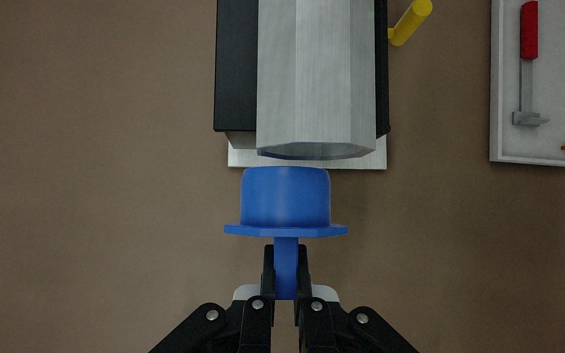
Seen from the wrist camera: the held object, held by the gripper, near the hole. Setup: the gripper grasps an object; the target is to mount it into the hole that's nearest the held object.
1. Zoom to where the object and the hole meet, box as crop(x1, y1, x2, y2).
crop(130, 40, 430, 340)
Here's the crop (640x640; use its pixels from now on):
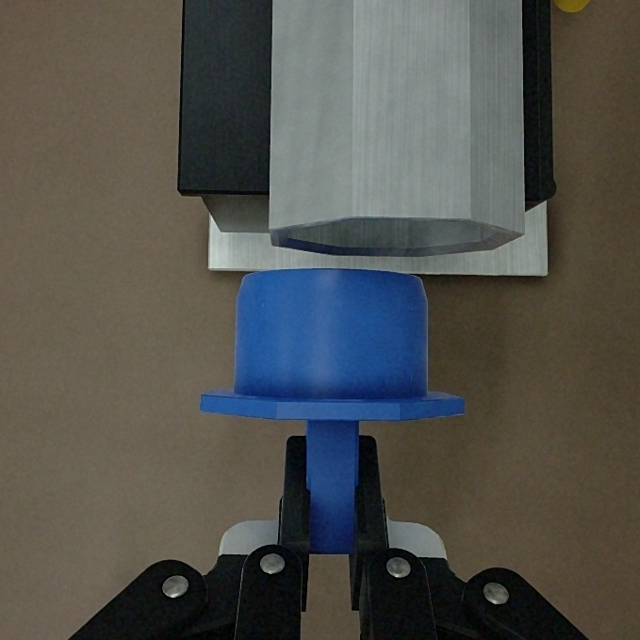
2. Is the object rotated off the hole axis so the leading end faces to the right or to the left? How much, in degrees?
0°
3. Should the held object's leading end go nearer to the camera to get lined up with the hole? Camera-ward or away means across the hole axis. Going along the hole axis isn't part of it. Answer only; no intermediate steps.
Yes
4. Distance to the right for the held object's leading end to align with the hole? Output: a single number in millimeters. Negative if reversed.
14.4
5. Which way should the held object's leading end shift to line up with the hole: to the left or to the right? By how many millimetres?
Right, 14.4 mm
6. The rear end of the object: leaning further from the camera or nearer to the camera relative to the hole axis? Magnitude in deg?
Nearer, 1°
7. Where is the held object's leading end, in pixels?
(332, 279)
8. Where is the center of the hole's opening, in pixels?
(390, 240)
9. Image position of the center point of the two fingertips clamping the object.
(329, 464)
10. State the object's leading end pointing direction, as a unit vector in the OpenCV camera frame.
[0.01, -1.00, 0.09]
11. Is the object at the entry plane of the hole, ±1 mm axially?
No
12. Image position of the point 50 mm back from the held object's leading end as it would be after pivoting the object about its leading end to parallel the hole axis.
(330, 477)
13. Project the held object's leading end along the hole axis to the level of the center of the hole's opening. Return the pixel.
(332, 246)
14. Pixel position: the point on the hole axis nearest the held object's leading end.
(390, 275)
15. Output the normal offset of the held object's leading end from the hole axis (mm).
17.6 mm
